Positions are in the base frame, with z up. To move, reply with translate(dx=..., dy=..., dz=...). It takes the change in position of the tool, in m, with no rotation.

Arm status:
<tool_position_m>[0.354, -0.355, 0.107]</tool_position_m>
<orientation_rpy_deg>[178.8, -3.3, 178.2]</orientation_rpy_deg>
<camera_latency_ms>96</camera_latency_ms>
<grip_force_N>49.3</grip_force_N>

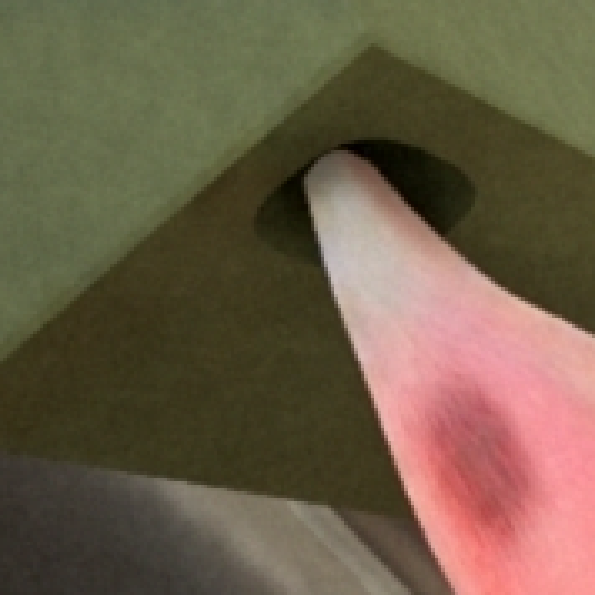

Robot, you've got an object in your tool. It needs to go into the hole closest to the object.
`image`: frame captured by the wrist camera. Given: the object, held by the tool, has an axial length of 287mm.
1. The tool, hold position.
translate(dx=0.000, dy=0.000, dz=0.000)
